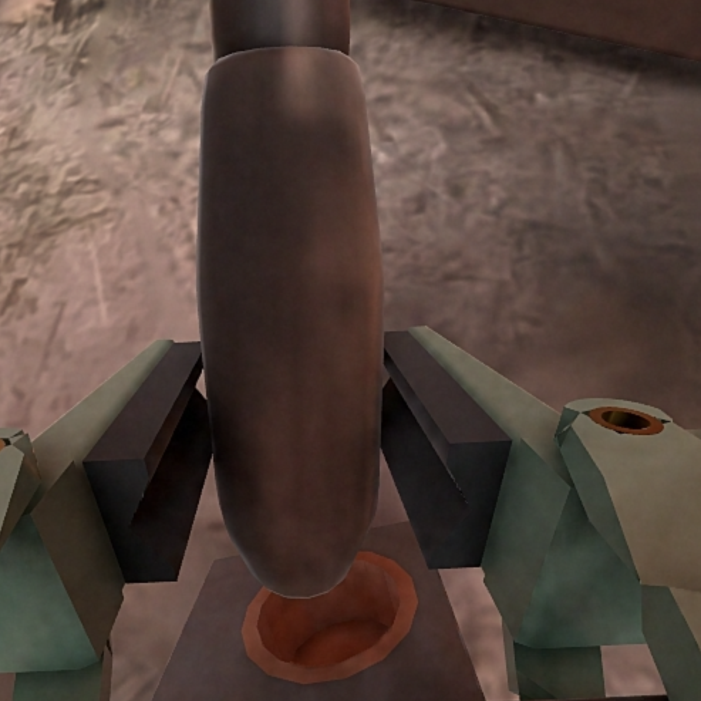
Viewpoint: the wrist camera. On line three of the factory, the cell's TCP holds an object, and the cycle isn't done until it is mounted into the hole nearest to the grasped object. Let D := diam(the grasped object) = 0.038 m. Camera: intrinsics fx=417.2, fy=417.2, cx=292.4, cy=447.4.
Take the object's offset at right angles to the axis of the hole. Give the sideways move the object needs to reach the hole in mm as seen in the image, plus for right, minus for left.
+3 mm
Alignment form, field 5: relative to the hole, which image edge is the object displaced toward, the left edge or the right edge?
Left edge
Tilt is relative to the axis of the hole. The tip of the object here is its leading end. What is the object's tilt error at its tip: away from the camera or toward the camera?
The tip is off by 16° away from the camera.
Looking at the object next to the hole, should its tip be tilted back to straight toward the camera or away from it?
Its tip should be tilted back toward the camera.
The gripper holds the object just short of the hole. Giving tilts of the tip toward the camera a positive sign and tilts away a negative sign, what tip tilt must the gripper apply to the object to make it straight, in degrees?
+16°
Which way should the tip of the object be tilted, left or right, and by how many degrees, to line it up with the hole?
Right, 12 degrees
